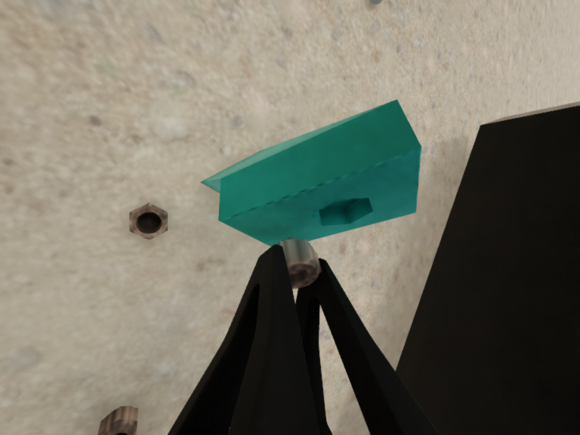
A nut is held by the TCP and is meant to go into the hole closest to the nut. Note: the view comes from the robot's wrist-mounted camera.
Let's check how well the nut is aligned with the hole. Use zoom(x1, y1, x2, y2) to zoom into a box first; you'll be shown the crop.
zoom(130, 60, 430, 360)
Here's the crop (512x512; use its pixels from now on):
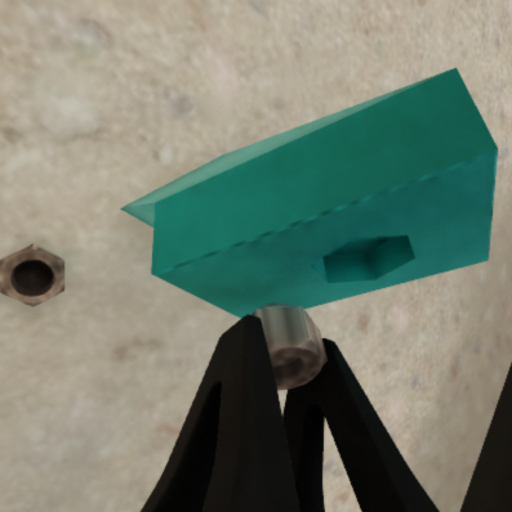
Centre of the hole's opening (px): [363, 261]
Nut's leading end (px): [275, 319]
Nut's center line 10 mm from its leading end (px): [280, 350]
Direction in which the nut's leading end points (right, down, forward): [-0.12, -0.67, 0.73]
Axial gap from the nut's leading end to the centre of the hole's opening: 10.6 mm
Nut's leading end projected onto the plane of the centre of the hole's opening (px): [271, 283]
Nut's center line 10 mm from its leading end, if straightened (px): [279, 356]
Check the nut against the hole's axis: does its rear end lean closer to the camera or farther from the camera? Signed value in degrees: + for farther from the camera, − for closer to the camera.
-19
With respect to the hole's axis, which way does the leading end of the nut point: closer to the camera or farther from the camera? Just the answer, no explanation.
Farther
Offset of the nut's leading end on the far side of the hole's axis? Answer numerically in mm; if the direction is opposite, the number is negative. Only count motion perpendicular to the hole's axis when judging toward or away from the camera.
3.5
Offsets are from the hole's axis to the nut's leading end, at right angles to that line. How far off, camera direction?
3.5 mm too far from the camera.
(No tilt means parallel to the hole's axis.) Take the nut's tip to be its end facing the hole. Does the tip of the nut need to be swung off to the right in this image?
Yes.
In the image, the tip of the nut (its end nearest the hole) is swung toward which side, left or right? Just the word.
left
